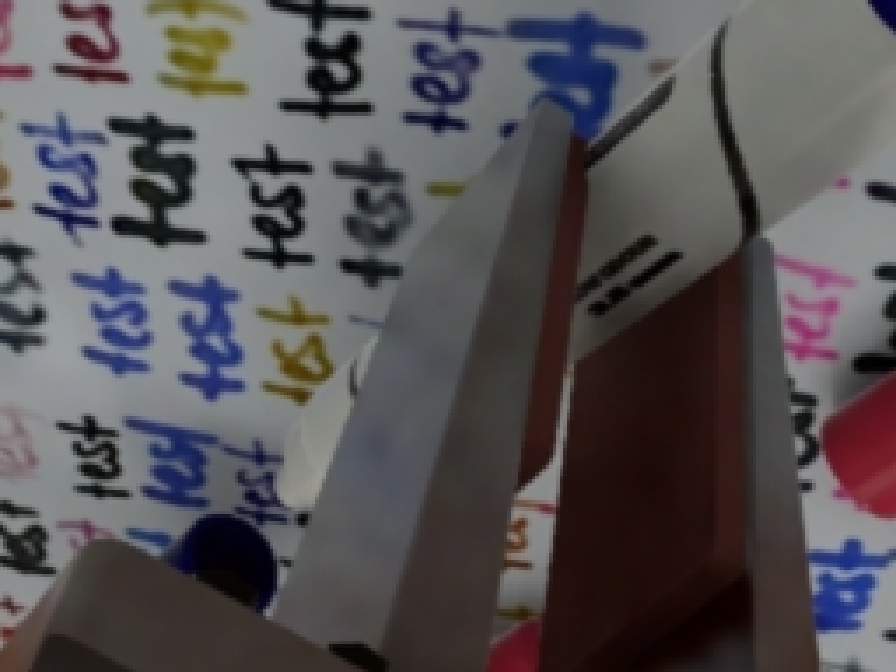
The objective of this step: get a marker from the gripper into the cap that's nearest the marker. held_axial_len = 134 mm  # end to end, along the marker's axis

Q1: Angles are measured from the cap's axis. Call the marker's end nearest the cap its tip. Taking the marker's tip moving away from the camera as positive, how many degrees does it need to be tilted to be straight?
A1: -16°
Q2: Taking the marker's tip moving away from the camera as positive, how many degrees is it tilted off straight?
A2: 16°
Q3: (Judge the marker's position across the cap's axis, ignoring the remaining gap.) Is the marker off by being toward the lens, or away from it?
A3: Toward the lens, 1.9 mm.
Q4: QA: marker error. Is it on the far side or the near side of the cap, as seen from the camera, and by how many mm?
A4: Near side, 1.9 mm
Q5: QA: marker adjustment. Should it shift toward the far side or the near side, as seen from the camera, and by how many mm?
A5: Far side, 1.9 mm
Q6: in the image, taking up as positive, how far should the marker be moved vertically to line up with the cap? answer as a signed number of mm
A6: -3.0 mm
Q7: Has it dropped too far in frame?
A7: No
